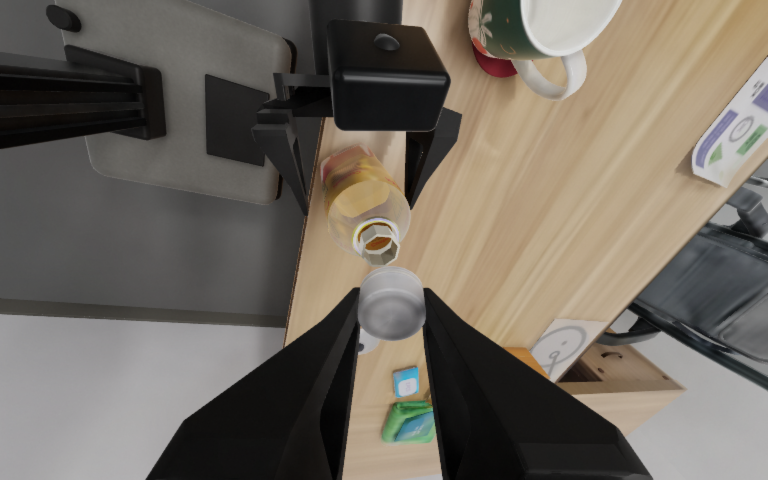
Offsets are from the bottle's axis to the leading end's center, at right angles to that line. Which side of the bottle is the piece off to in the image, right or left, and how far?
Left, 2.1 mm
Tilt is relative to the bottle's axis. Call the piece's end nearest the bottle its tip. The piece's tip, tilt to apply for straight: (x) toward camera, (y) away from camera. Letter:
x
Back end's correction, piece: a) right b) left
a
